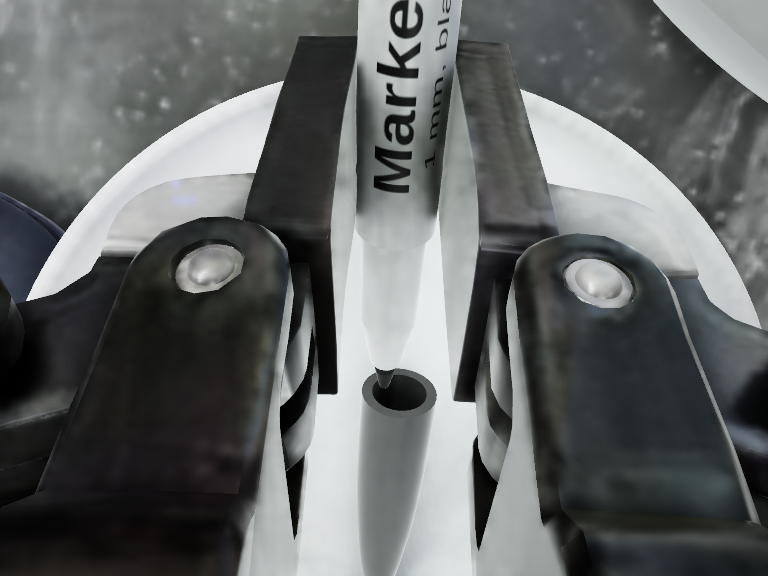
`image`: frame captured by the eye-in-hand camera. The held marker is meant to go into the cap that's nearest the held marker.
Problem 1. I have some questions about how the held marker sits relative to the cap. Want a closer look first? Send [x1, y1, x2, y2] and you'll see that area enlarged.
[260, 200, 560, 500]
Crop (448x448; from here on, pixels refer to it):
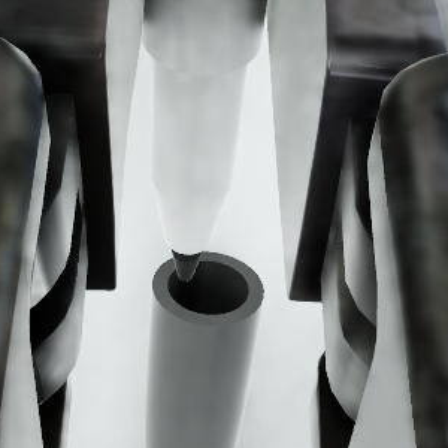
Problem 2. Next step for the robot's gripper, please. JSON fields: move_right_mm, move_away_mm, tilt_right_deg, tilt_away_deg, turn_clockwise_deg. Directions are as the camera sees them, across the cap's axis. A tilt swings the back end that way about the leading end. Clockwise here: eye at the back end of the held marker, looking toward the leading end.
{"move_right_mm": 2.7, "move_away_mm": 3.5, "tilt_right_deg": 1, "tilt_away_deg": 12, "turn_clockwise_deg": 0}
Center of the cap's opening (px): (208, 287)
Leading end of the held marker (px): (184, 278)
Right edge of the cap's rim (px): (249, 291)
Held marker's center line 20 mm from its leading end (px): (193, 152)
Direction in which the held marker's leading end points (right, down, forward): [-0.04, 0.71, 0.70]
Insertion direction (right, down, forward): [-0.08, 0.84, 0.54]
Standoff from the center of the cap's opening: 3.8 mm
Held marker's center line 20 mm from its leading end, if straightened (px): (200, 126)
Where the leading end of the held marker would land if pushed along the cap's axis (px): (182, 304)
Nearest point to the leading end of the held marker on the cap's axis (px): (211, 261)
